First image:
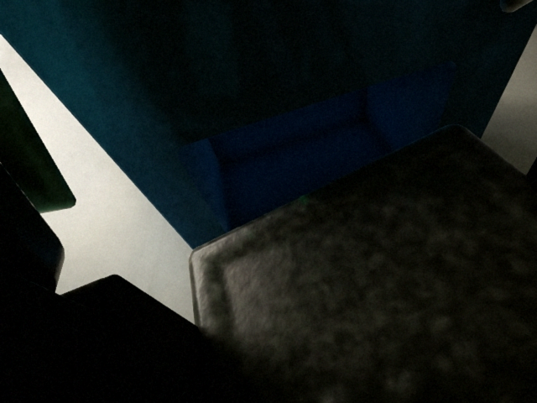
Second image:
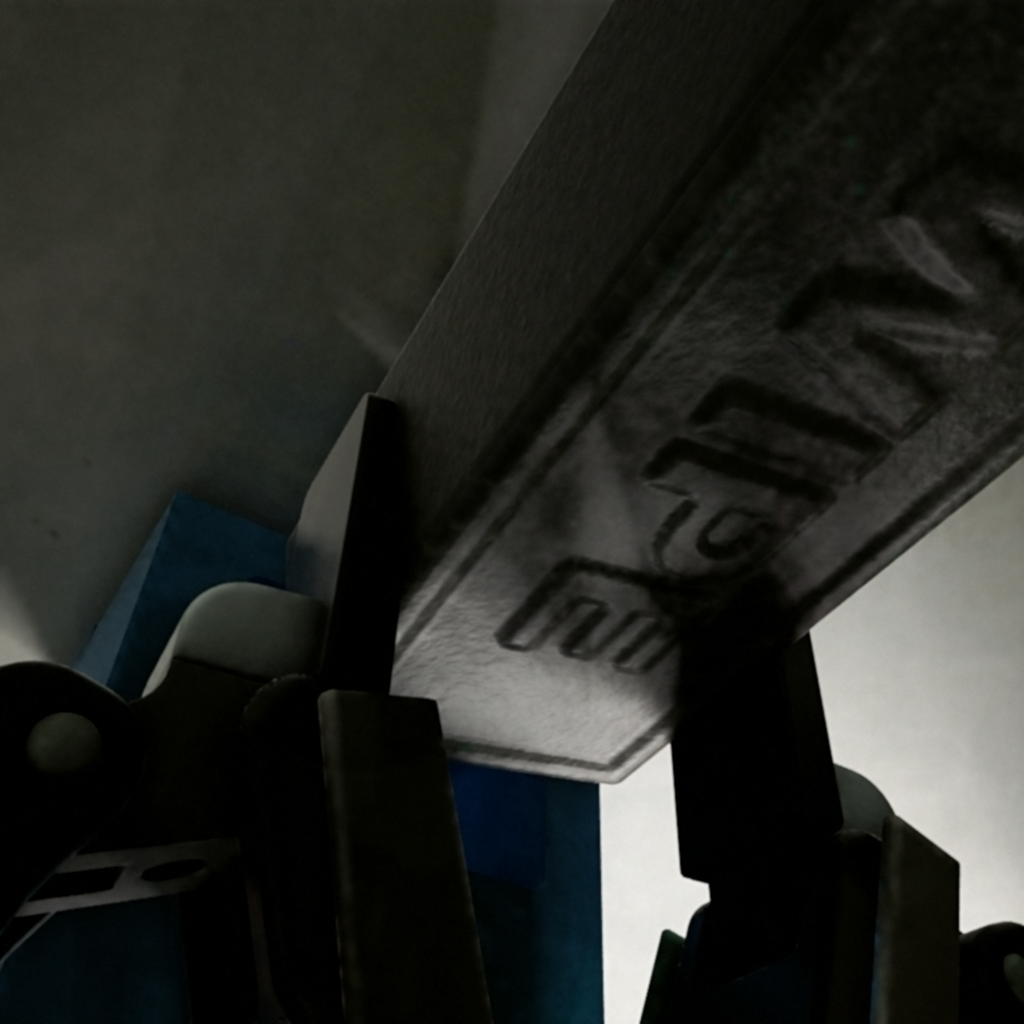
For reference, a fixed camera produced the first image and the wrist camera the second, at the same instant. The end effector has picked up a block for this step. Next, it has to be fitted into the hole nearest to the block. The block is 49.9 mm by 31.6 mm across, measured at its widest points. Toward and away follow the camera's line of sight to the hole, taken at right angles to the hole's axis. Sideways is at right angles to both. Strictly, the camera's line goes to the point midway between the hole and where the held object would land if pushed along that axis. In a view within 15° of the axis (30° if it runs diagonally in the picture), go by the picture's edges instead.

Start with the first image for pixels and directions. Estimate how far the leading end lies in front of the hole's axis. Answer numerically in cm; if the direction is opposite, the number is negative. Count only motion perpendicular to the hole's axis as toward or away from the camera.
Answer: -0.5
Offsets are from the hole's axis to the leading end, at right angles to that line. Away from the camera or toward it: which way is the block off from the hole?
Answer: away
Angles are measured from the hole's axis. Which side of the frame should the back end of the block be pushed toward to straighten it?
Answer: Left
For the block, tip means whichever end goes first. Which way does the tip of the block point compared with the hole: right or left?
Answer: Left
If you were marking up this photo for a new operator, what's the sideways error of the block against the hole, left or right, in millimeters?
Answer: Left, 3 mm
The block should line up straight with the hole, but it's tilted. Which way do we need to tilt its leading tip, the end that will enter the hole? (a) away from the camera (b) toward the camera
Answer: a
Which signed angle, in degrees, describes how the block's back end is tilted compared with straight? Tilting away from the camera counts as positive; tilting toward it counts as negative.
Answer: +2°
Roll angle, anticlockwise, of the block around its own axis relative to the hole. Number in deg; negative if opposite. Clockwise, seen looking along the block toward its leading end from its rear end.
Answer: +10
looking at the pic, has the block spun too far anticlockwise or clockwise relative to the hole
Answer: anticlockwise
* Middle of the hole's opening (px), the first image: [320, 171]
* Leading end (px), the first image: [329, 228]
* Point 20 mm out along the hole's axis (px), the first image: [359, 248]
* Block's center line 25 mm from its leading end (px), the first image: [396, 358]
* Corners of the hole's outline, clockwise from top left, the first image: [172, 149], [460, 57], [419, 185], [232, 243]
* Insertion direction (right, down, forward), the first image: [-0.21, -0.74, 0.64]
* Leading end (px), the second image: [452, 667]
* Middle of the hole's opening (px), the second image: [394, 730]
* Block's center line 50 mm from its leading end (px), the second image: [659, 431]
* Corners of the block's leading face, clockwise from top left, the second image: [283, 541], [581, 609], [618, 791], [280, 744]
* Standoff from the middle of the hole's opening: 1.1 cm
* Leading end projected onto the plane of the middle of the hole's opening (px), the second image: [413, 704]
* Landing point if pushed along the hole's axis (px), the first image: [312, 189]
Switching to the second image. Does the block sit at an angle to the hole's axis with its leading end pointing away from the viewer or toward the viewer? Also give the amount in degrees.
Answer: Away, 1 degree
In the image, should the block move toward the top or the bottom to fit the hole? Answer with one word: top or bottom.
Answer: bottom
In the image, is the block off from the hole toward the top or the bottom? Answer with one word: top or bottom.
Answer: top
